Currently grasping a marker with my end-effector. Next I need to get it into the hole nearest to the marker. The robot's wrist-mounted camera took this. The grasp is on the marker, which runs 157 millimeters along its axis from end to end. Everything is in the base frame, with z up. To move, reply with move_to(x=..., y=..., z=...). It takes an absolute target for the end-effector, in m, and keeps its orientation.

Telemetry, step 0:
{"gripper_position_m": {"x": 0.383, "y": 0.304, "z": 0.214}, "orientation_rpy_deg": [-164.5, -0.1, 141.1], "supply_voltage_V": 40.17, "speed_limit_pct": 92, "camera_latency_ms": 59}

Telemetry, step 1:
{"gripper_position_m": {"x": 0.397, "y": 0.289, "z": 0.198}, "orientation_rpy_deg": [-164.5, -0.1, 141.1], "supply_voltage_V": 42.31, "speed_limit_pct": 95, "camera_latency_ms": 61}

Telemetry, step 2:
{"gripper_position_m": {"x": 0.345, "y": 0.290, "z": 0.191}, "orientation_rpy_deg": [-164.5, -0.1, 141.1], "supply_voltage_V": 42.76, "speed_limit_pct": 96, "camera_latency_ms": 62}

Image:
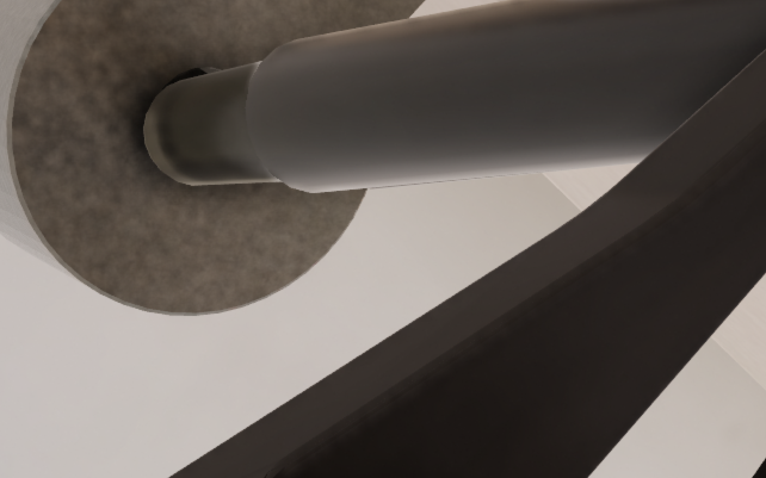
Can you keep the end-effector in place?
move_to(x=0.345, y=0.290, z=0.191)
